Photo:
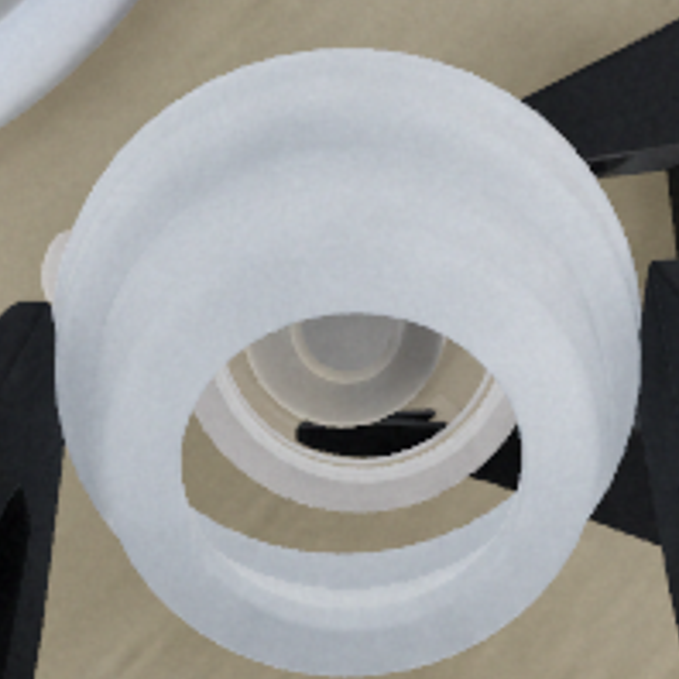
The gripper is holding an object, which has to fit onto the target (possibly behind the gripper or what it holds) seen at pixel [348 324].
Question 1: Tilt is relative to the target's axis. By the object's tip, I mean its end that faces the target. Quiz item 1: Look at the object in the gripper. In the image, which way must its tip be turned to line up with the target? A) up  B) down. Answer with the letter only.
B
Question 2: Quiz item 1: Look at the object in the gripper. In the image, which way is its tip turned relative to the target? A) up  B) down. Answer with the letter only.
A
